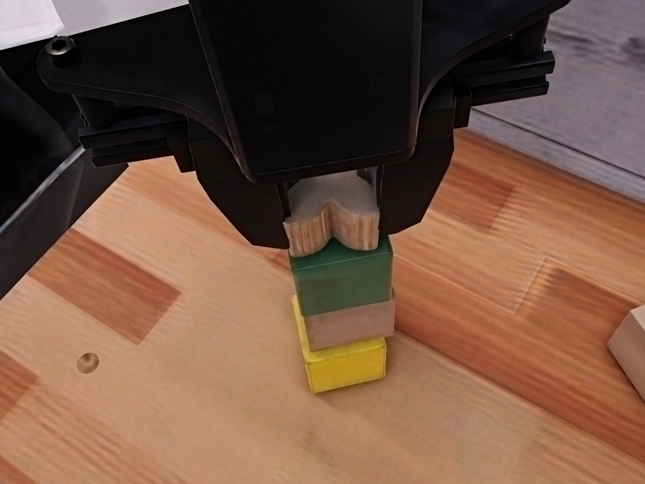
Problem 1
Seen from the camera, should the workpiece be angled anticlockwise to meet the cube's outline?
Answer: Yes

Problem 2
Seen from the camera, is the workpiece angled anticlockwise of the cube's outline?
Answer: No

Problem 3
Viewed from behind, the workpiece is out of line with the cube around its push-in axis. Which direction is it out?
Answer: Clockwise

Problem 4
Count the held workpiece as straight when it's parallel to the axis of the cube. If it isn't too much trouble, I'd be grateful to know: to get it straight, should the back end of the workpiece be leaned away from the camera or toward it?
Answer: Away
